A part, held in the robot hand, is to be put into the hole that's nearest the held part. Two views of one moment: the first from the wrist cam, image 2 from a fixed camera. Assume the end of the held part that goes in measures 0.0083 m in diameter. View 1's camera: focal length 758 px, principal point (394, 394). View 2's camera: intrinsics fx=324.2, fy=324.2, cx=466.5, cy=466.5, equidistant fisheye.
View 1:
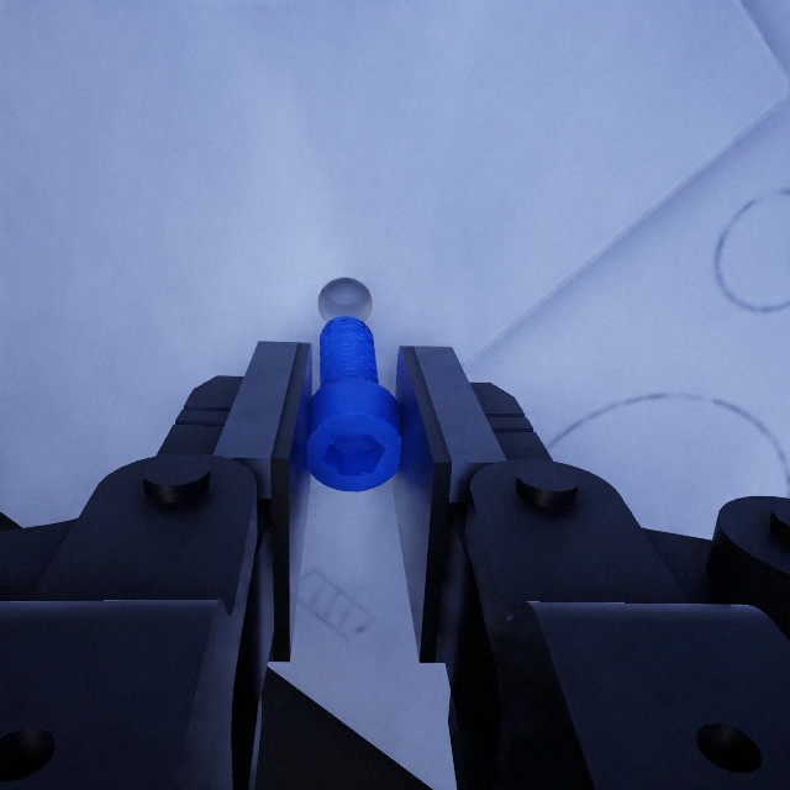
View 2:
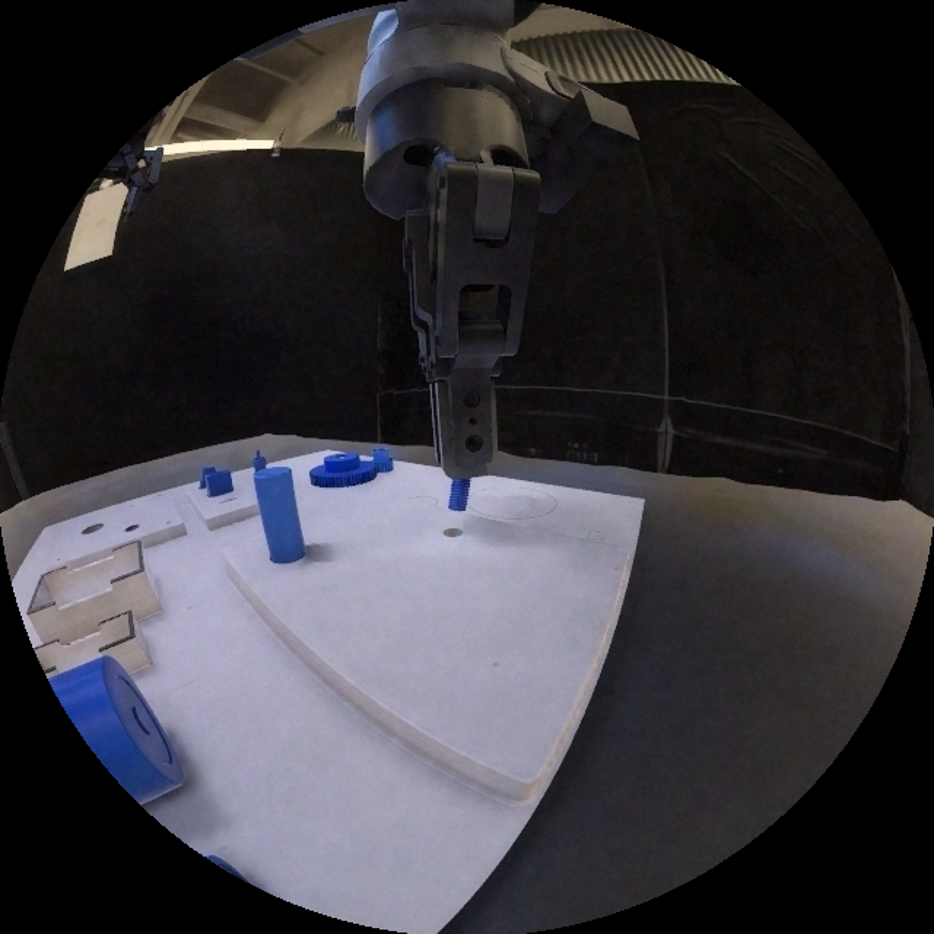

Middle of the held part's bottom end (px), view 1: (346, 338)
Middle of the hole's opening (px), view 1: (345, 304)
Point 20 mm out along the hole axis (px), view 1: (344, 346)
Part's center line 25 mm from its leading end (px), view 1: (354, 438)
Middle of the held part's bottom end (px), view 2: (456, 508)
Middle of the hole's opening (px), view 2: (453, 532)
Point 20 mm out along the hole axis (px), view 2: (451, 489)
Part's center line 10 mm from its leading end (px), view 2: (460, 486)
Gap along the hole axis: 11.1 mm
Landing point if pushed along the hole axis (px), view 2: (457, 531)
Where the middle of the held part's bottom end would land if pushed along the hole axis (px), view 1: (347, 316)
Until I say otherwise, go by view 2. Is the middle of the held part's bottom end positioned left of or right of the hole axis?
Right
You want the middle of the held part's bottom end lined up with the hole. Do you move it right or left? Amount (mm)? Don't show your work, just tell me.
Left, 2.0 mm
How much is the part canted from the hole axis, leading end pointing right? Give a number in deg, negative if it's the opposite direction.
-10
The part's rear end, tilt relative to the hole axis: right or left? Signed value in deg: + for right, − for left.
10
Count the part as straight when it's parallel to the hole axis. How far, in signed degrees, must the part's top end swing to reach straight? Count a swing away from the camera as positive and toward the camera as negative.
-5°
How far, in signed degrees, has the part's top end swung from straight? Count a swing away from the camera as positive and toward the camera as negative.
+5°
